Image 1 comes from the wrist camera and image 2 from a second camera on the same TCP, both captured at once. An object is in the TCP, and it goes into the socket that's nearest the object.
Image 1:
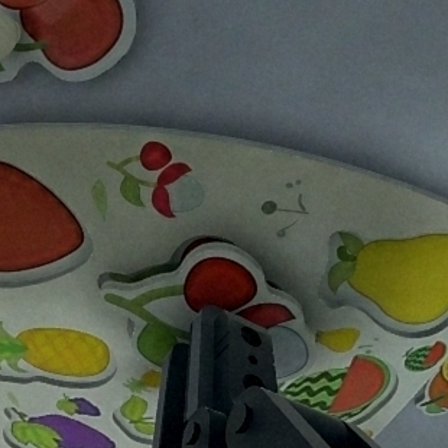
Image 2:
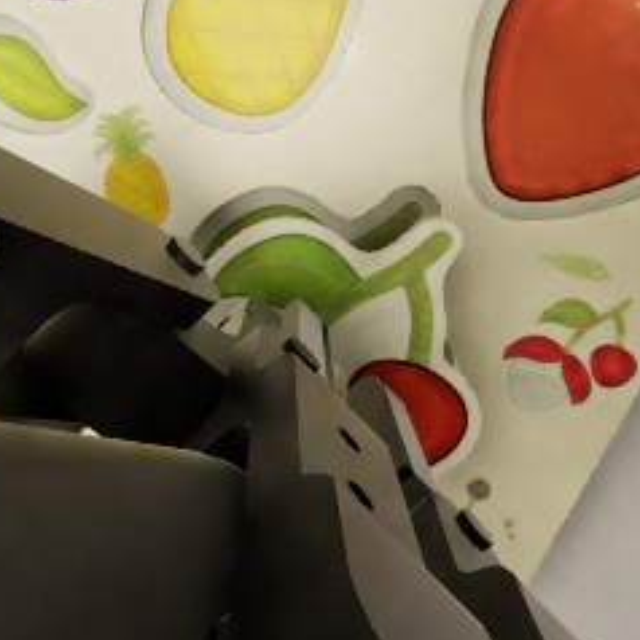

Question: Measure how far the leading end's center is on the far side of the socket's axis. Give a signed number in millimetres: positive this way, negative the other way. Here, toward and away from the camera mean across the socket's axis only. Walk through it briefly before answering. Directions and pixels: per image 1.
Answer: Image 1: leading end at (215, 329), socket at (207, 319)
Image 2: leading end at (291, 373), socket at (278, 341)
Let g be the gap along the axis, d the offset away from image 1's camera, and s the offset to the right in image 1
s ≈ 2.5 mm
In image 1 it looks 3.3 mm out along the axis: 0.69 g + 0.73 d - 0.01 s = 3.3
In image 2 it looks 3.0 mm across the axis (right is positive): -0.99 d - 0.16 s = 3.0
Solving: g = 8.5 mm, d = -3.4 mm
Final answer: -3.4

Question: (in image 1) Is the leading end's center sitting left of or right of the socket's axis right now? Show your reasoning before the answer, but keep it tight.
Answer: Leading end at (215, 329), socket at (207, 319)
Gap along the axis ≈ 8.5 mm
Pushed straight in, it lands at (215, 311)
Its miss has a component of 7.3 px right
Scale that way ≈ 2.89 px/mm
Offset = 7.3 / 2.89 = 2.5 mm
Final answer: Right
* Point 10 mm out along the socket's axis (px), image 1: (207, 339)
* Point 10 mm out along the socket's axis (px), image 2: (276, 358)
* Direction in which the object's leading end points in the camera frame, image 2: [0.12, -0.14, 0.98]
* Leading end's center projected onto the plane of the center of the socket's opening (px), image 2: (292, 358)
